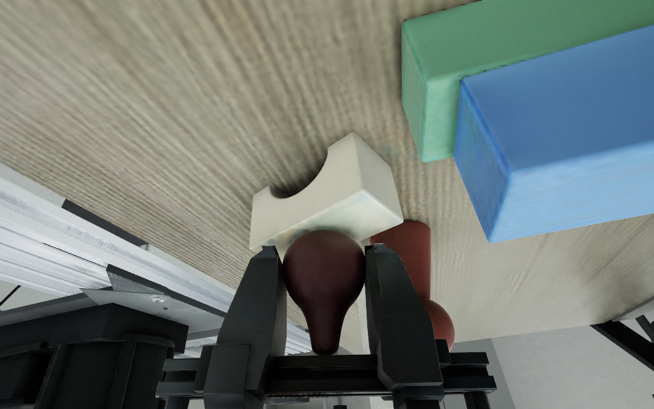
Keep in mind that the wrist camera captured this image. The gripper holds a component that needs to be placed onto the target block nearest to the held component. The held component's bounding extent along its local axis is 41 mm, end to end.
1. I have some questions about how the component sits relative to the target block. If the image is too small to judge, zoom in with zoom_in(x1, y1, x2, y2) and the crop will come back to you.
zoom_in(210, 140, 470, 400)
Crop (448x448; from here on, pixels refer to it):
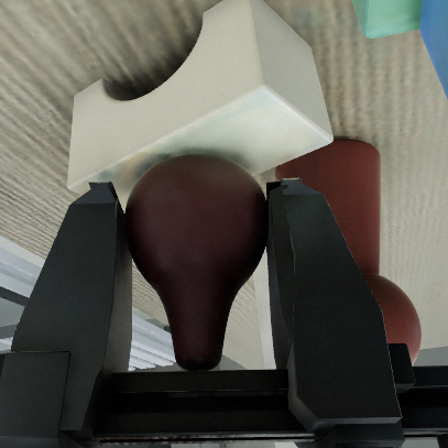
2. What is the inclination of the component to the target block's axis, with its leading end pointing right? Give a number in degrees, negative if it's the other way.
3
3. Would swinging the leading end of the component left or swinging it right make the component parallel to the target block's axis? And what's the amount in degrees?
left, 3°
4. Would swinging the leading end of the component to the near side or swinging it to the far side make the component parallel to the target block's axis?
near side
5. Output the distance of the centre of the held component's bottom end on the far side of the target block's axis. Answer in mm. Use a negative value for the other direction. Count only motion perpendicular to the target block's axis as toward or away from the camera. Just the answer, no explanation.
3
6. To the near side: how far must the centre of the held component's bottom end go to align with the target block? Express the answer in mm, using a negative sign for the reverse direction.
3
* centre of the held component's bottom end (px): (196,188)
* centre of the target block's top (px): (195,167)
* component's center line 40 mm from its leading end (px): (198,366)
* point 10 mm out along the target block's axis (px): (198,206)
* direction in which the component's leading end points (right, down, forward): [-0.01, -0.75, 0.66]
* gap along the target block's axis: 4 mm
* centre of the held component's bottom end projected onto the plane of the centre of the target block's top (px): (195,173)
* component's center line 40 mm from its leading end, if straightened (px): (210,371)
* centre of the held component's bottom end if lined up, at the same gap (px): (196,182)
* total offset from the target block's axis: 3 mm
